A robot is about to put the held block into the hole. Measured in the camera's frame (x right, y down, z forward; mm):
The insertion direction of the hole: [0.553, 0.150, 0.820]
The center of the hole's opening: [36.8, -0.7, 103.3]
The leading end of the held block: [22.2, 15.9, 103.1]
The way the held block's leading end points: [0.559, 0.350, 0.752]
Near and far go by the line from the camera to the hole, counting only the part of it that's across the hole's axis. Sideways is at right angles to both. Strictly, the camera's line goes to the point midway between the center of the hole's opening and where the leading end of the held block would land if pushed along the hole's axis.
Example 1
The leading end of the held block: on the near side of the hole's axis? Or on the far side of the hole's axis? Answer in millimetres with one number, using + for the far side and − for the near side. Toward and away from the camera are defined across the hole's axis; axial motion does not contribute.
7.6
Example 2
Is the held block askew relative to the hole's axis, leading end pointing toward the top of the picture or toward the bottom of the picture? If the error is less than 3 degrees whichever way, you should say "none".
down
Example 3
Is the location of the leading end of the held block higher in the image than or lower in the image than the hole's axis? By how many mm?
20.0 mm lower
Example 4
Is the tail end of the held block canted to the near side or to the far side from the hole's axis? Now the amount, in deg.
5.2 degrees to the far side
